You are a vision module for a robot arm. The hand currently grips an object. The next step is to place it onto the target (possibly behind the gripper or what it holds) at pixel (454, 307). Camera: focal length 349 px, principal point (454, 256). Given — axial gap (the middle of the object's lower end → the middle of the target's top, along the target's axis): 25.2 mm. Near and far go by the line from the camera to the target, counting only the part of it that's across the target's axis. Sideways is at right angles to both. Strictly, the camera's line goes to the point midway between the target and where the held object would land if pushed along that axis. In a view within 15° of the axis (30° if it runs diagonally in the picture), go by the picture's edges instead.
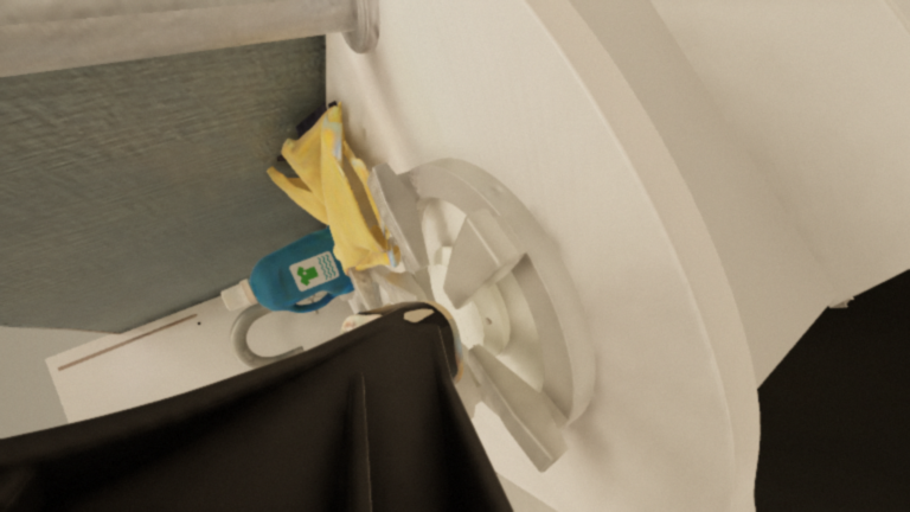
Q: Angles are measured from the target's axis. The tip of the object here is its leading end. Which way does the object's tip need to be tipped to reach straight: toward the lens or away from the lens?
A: Toward the lens, by 28°.

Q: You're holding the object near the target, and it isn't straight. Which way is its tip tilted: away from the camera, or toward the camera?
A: away

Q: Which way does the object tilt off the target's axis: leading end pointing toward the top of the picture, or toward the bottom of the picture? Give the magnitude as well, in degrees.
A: 1° down

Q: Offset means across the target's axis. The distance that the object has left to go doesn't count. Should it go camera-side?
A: No.

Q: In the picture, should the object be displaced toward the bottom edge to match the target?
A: No

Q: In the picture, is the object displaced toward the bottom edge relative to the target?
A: Yes

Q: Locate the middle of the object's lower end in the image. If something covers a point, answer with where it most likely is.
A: (430, 342)

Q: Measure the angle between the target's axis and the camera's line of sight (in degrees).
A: 69

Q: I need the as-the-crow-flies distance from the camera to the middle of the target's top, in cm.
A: 16.2 cm

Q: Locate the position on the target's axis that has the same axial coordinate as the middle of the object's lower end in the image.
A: (406, 333)

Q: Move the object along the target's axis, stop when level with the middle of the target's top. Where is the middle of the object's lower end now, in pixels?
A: (487, 310)
